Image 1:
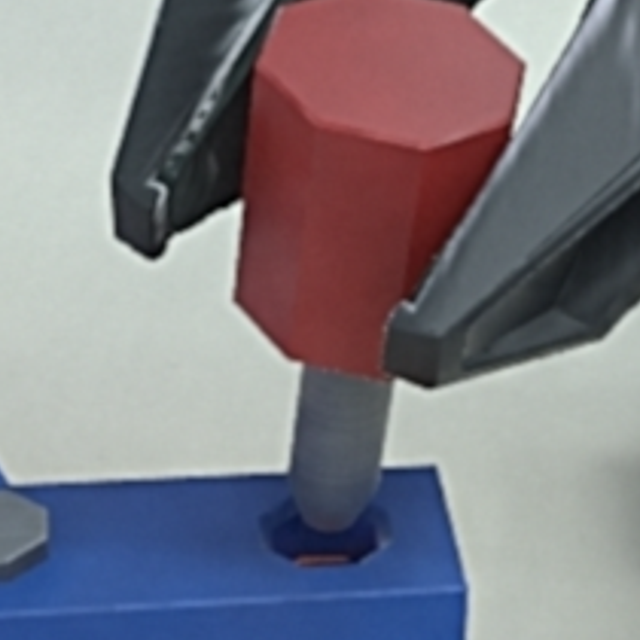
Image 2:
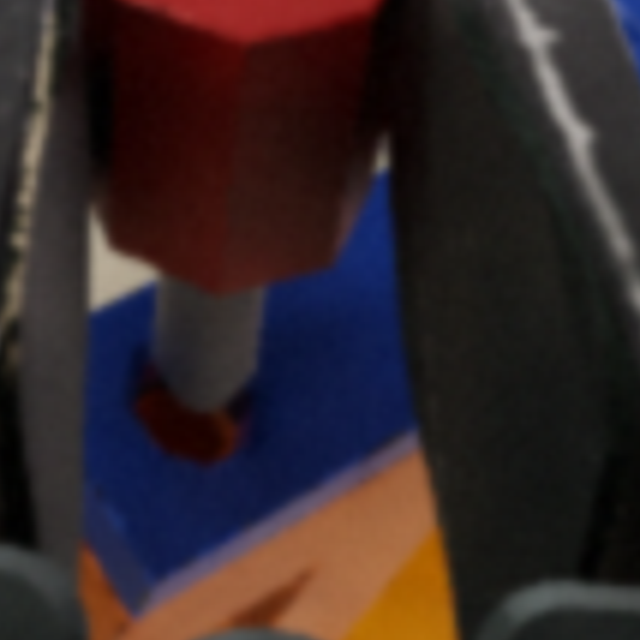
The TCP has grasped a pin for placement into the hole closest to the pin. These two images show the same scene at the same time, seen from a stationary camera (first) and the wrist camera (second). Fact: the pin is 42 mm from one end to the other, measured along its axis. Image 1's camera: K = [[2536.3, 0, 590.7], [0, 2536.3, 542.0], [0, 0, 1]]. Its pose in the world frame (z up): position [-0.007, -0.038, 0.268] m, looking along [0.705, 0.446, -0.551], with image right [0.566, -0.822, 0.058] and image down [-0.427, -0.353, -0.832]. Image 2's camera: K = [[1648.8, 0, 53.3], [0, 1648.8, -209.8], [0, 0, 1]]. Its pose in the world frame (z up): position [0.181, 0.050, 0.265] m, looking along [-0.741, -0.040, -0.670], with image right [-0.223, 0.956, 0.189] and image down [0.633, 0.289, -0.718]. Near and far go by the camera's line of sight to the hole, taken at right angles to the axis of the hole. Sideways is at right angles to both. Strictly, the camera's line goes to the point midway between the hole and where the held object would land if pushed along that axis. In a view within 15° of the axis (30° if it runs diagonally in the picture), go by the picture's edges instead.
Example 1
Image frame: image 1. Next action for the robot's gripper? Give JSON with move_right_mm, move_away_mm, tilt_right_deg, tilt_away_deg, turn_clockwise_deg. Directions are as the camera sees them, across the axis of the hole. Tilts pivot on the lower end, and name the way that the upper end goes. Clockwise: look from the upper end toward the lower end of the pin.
{"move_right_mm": -0.1, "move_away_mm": 0.1, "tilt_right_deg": -6, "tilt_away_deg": 11, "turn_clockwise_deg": 0}
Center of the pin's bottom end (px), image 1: (327,514)
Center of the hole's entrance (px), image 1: (325,529)
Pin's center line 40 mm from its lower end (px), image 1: (390,86)
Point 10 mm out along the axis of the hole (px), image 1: (325,418)
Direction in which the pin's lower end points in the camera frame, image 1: [-0.18, 0.70, 0.69]
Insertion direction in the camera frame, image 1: [-0.06, 0.83, 0.55]
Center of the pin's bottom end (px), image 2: (200,387)
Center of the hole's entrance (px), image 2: (198,397)
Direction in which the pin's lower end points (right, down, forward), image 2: [-0.01, 0.81, 0.58]
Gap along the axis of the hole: 1.4 mm
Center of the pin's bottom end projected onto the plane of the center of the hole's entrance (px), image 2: (195,397)
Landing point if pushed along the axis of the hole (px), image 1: (327,529)
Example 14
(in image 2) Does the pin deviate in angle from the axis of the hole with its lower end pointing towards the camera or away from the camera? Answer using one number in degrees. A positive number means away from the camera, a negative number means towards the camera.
-1.5
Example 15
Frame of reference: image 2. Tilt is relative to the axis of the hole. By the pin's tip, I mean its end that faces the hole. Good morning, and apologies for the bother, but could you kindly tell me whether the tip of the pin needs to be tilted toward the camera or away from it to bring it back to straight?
Away
